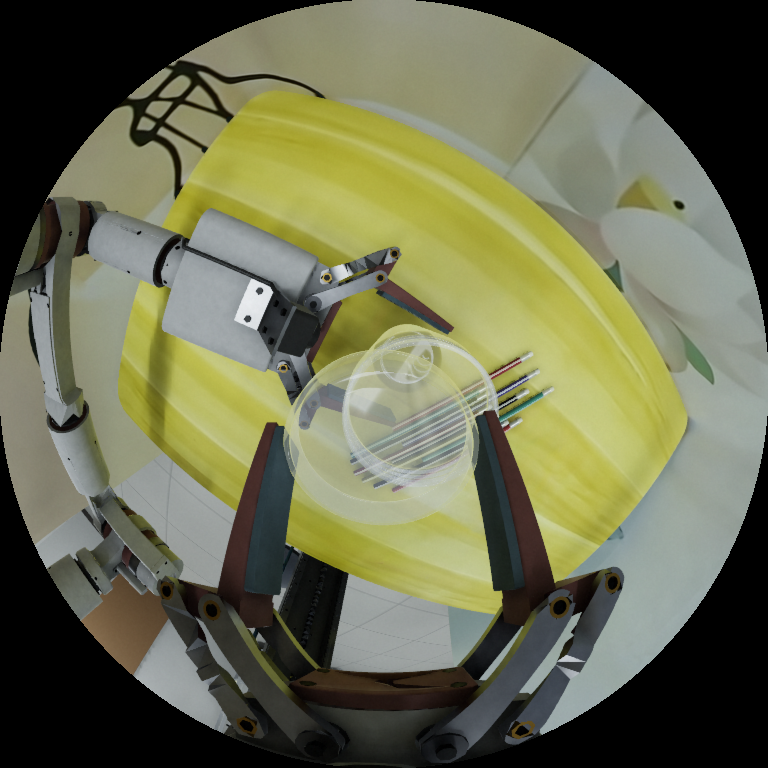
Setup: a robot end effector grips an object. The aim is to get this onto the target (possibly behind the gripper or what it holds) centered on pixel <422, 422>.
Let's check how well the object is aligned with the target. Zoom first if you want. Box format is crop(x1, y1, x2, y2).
crop(210, 180, 650, 620)
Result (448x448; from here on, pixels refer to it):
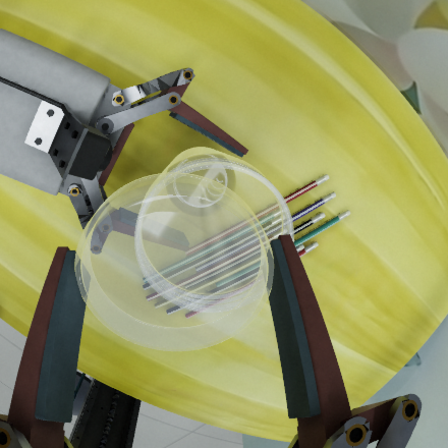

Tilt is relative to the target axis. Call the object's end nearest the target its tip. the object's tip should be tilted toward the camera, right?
no

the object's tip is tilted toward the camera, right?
yes

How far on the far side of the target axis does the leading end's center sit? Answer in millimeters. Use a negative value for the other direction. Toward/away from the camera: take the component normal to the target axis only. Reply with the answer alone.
4.6
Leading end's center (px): x=174, y=264
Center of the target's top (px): x=216, y=246
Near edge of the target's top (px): x=214, y=162
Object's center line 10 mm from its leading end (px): x=173, y=278
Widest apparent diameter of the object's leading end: 180 px
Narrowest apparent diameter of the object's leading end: 156 px
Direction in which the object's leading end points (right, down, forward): [0.03, -0.32, 0.95]
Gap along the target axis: 5.2 mm
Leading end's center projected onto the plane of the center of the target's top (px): x=175, y=258
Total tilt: 5.1 degrees
